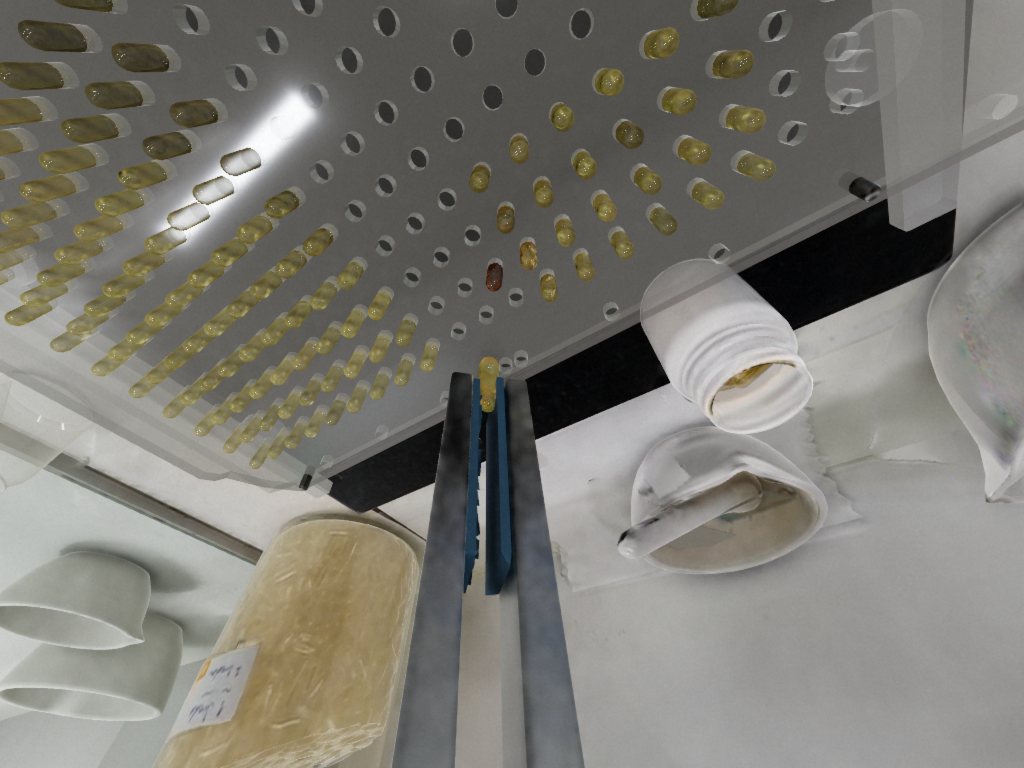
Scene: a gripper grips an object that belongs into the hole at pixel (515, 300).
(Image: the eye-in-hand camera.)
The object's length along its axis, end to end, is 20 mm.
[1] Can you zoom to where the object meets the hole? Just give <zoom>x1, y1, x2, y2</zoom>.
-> <zoom>410, 230, 620, 440</zoom>
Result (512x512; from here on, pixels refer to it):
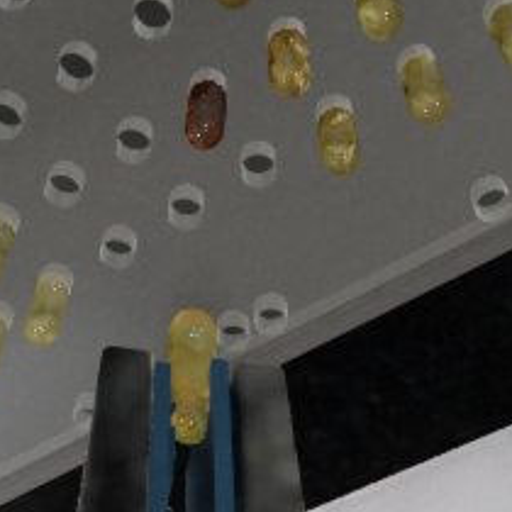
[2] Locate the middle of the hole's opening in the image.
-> (258, 171)
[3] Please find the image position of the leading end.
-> (193, 314)
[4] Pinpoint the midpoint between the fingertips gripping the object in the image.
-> (183, 417)
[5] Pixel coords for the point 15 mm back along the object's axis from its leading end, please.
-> (189, 408)
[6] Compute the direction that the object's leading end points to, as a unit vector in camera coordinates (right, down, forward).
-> [-0.01, -0.78, 0.62]
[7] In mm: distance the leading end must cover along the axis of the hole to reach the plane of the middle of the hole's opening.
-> 49 mm
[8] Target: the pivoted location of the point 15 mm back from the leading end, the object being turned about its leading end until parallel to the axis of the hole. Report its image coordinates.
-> (187, 389)
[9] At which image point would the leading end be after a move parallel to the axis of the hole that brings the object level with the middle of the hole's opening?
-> (207, 143)
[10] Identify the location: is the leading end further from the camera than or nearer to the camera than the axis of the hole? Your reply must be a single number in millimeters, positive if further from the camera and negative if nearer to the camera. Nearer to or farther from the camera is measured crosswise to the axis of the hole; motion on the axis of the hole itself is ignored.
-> -5
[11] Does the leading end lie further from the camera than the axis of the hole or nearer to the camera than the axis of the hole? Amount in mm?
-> nearer, 5 mm
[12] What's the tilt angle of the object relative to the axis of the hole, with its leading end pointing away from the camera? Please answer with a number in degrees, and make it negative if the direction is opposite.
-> -12
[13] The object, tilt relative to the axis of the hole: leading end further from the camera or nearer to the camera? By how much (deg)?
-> nearer, 12 deg
